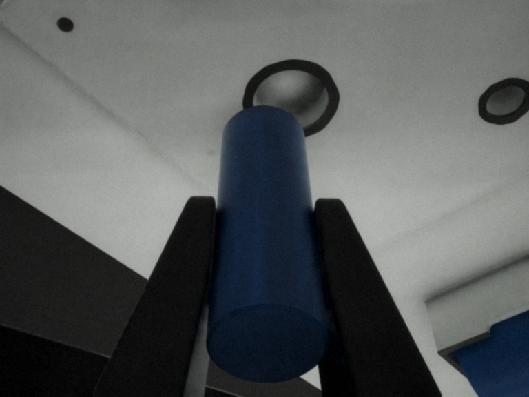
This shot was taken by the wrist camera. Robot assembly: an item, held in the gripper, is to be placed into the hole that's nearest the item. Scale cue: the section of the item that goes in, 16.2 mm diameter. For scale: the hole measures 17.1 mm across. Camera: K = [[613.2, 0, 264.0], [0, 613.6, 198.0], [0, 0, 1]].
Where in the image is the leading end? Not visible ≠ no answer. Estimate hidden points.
(263, 140)
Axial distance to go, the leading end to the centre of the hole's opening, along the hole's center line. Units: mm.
21.3 mm
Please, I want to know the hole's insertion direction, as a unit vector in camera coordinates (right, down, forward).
[-0.02, -0.70, 0.72]
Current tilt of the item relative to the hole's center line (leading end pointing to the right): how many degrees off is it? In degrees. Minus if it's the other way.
0
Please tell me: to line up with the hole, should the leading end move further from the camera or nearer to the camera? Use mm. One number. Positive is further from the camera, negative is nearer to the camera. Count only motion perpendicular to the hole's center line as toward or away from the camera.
6.7
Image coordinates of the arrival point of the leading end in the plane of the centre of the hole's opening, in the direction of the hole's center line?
(261, 79)
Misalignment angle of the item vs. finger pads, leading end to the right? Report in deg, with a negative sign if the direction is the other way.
0
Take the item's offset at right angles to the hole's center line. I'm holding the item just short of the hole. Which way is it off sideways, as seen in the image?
Left.
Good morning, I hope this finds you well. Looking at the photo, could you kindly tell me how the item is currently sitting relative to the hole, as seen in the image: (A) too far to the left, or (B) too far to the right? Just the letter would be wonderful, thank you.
A
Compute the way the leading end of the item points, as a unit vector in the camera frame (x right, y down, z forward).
[-0.01, -0.62, 0.79]
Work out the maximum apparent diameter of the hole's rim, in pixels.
76 px
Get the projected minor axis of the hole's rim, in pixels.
62 px
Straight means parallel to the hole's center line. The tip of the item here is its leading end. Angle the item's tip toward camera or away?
toward
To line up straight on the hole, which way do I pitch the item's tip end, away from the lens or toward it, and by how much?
Toward the lens, 6°
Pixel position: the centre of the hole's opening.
(290, 102)
